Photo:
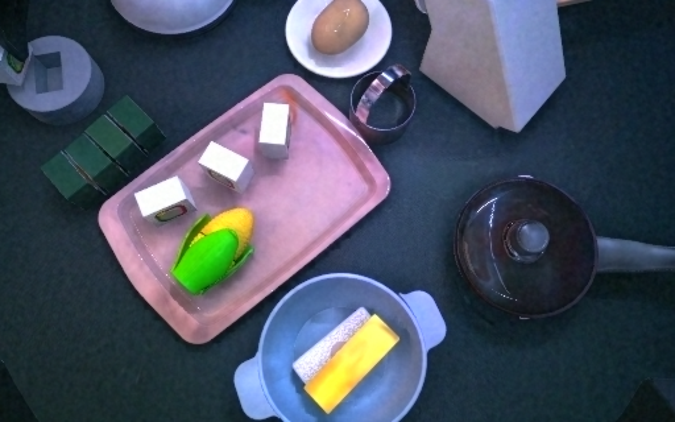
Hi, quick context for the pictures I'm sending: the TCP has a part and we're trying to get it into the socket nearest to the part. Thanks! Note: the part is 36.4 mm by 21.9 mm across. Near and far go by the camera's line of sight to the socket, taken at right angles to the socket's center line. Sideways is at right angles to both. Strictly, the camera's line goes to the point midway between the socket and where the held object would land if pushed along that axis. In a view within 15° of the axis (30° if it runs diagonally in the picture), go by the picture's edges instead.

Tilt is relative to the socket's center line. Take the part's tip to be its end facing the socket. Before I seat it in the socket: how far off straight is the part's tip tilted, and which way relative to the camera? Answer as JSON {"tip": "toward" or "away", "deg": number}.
{"tip": "away", "deg": 5}

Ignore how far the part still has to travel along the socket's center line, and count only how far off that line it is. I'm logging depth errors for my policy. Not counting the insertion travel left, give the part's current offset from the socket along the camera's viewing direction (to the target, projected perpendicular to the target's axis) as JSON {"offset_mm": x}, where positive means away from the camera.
{"offset_mm": 20.2}

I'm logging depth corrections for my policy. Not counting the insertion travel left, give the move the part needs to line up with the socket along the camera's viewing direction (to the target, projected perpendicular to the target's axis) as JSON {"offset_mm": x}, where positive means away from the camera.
{"offset_mm": -20.2}

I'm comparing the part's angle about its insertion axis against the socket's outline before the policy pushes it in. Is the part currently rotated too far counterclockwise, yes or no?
No.
